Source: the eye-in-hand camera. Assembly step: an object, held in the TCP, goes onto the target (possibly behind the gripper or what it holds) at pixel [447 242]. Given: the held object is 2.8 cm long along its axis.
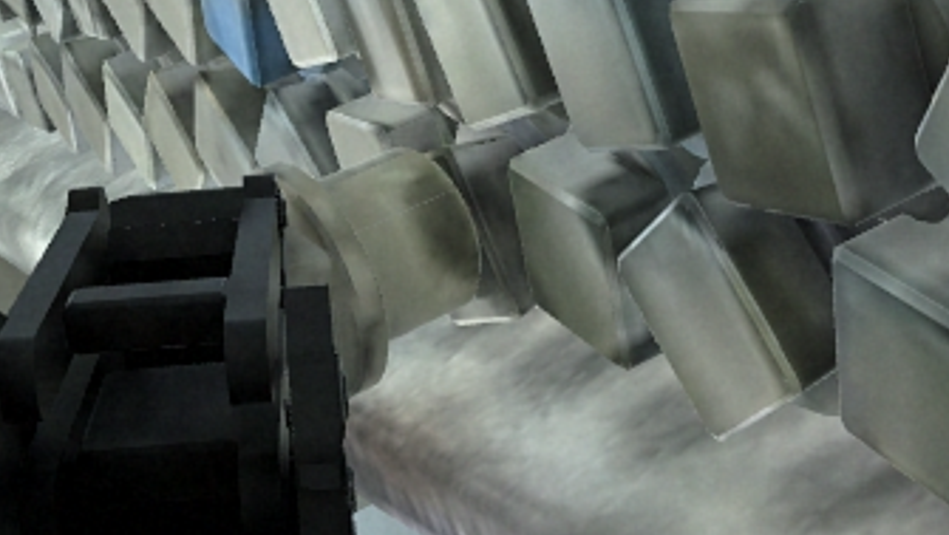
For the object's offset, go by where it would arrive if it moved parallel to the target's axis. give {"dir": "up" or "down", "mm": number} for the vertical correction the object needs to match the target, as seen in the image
{"dir": "down", "mm": 2}
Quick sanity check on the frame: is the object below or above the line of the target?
Above
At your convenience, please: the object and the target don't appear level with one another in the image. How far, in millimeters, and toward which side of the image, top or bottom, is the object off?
Toward the top, 2 mm
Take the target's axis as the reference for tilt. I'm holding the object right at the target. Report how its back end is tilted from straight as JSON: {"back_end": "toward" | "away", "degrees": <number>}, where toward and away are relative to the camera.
{"back_end": "toward", "degrees": 8}
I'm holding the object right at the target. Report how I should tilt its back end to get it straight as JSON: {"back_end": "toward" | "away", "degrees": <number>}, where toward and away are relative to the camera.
{"back_end": "away", "degrees": 8}
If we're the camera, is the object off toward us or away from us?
toward us
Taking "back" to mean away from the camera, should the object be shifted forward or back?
back
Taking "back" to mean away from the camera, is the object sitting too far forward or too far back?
too far forward
